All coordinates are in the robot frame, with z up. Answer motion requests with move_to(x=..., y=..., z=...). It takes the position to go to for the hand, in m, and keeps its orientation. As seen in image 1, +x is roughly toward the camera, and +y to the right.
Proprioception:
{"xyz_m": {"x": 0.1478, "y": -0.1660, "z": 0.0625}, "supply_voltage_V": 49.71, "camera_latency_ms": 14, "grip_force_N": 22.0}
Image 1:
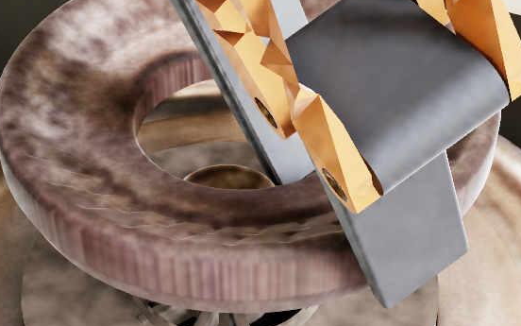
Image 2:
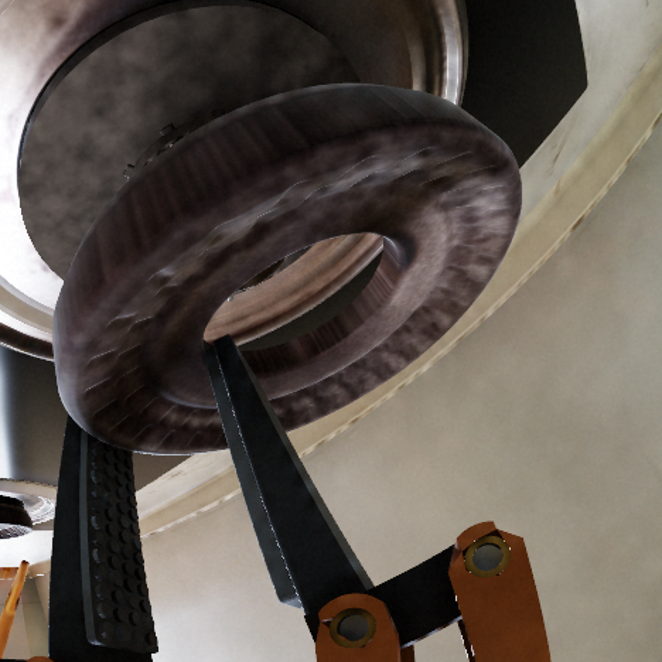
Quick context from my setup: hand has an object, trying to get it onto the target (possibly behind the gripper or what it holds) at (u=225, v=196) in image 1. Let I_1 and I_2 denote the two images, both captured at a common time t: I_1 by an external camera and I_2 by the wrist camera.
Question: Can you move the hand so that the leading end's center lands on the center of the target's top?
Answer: move_to(x=0.1590, y=-0.1717, z=0.0537)

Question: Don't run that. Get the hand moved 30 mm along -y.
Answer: move_to(x=0.1478, y=-0.1960, z=0.0625)
